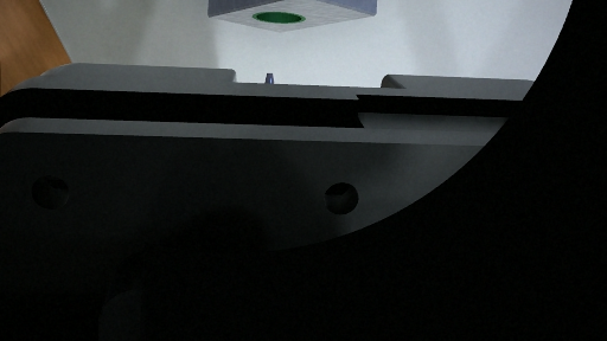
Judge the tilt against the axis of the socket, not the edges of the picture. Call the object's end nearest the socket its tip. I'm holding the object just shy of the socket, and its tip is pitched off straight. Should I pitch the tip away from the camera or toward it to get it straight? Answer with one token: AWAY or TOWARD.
AWAY

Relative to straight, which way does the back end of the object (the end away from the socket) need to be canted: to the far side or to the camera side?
Camera side

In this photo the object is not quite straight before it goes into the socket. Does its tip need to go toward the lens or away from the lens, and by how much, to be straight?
Away from the lens, 4°

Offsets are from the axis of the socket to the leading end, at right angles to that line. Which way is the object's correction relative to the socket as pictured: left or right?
Right

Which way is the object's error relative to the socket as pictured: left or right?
Left
